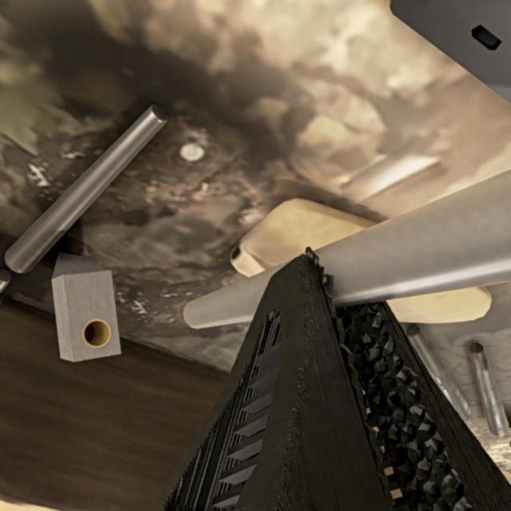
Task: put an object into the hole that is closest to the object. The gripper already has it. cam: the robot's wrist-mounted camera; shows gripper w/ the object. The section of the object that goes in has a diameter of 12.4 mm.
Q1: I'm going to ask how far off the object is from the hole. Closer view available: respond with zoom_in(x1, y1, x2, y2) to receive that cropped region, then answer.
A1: zoom_in(50, 190, 280, 420)
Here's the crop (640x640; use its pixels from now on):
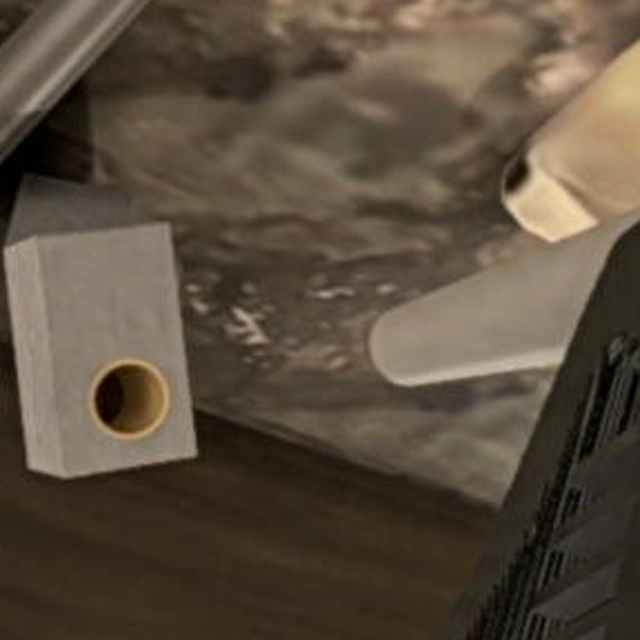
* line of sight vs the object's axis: 23°
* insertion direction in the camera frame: [-0.45, 0.10, 0.89]

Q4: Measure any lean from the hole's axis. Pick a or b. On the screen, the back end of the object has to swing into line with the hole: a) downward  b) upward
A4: a

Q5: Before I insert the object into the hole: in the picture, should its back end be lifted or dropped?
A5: Dropped

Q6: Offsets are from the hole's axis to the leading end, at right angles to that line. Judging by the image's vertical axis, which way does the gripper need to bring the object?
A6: Down

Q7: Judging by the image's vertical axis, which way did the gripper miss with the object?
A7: Up
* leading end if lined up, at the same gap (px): (372, 410)

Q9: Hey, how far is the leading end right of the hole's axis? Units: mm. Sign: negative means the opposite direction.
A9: 4.3

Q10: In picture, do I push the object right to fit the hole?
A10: No
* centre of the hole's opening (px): (129, 399)
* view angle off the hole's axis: 12°
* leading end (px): (404, 346)
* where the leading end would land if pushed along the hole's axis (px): (151, 357)
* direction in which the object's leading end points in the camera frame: [-0.46, 0.19, 0.87]
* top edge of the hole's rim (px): (130, 363)
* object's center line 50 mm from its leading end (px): (579, 297)
